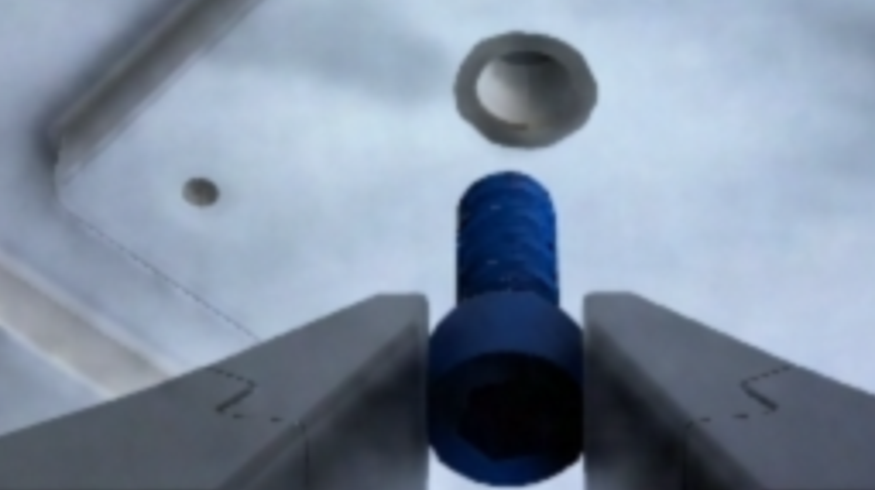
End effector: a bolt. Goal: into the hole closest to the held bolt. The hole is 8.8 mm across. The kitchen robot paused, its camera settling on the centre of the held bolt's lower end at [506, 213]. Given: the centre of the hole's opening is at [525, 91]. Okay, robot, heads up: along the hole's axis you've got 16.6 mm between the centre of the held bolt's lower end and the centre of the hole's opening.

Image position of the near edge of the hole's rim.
[525, 50]
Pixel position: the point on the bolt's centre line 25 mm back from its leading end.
[506, 393]
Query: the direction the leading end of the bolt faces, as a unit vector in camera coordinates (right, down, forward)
[0.01, -0.46, 0.89]
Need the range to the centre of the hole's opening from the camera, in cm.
23.3 cm
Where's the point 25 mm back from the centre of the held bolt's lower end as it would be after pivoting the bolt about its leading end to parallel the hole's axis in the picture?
[505, 422]
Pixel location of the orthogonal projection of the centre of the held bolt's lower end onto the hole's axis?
[526, 209]
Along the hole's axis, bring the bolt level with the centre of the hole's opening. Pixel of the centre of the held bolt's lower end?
[507, 95]
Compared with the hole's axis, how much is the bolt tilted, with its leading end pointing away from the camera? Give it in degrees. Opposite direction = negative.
7
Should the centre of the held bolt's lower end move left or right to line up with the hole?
right
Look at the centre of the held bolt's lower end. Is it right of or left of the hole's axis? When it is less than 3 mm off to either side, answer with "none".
none
